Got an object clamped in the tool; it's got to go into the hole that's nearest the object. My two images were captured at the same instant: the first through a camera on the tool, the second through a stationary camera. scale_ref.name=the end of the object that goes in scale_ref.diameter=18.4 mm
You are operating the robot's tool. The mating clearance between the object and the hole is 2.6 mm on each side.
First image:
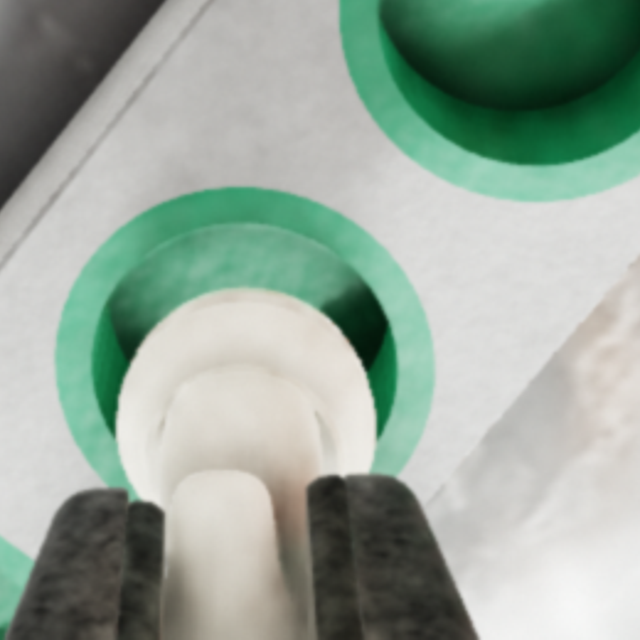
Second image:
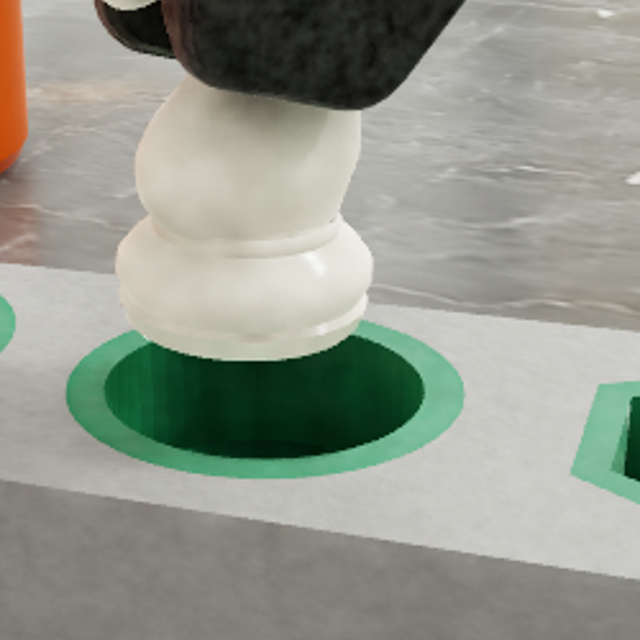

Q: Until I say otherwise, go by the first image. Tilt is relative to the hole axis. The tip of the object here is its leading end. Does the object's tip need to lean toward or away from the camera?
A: It needs to lean away from the camera.
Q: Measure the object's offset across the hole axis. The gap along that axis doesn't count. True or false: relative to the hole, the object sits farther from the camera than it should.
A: False
